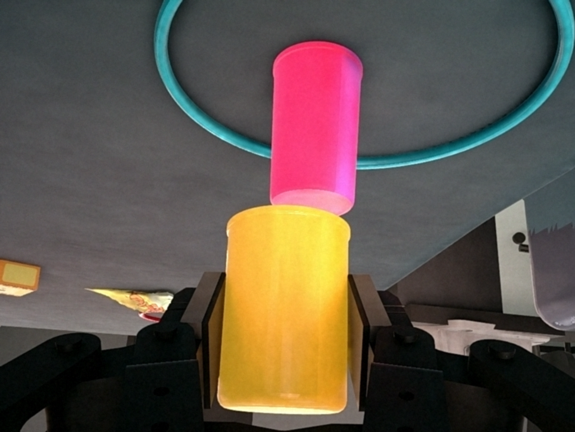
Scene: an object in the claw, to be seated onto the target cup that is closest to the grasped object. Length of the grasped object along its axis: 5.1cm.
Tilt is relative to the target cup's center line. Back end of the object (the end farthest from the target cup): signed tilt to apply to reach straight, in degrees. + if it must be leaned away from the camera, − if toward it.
4°
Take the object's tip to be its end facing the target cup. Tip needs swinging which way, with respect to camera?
Toward the camera.
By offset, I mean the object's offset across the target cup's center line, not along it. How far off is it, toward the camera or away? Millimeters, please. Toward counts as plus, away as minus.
+13.5 mm
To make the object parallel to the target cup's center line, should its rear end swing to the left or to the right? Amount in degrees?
1 degree left
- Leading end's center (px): (288, 230)
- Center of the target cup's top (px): (311, 206)
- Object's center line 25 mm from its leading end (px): (285, 311)
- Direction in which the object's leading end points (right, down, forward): [0.04, -0.92, 0.40]
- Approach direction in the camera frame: [0.06, -0.94, 0.34]
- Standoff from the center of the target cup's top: 0.0132 m
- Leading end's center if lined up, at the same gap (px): (310, 244)
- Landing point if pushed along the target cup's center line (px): (290, 190)
